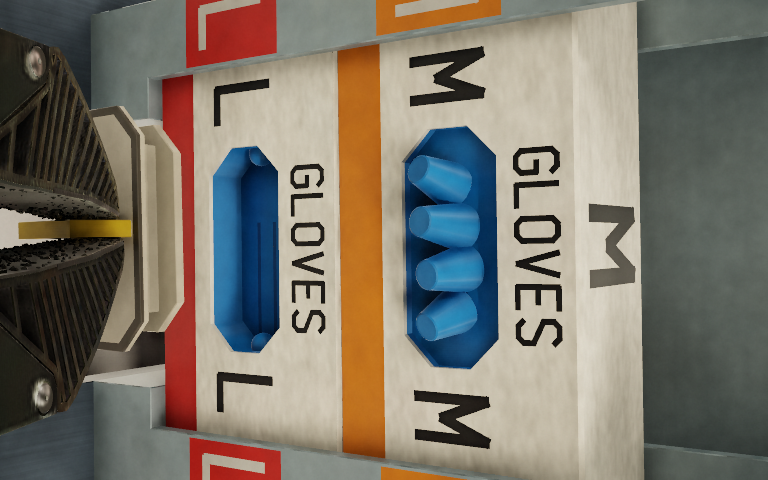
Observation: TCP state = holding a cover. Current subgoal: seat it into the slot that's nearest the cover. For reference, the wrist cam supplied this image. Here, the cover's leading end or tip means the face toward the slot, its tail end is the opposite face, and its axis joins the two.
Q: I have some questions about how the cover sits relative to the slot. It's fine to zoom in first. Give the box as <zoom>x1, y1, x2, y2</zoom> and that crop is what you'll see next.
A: <zoom>0, 0, 390, 390</zoom>
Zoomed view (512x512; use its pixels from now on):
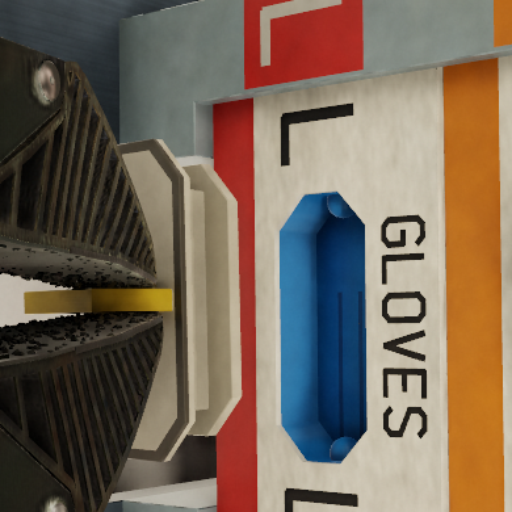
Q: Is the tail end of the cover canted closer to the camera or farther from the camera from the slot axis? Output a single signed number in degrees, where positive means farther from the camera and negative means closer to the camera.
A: +3.3
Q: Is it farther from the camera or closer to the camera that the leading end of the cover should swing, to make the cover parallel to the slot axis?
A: farther
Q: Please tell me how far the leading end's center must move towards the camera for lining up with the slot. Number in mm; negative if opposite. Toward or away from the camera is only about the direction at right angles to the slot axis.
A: -2
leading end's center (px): [196, 300]
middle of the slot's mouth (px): [319, 327]
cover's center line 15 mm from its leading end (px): [127, 301]
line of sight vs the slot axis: 42.4°
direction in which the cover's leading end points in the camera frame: [0.60, -0.02, 0.80]
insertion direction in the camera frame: [0.55, 0.00, 0.83]
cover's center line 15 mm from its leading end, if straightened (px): [130, 299]
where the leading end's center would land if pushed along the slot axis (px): [326, 301]
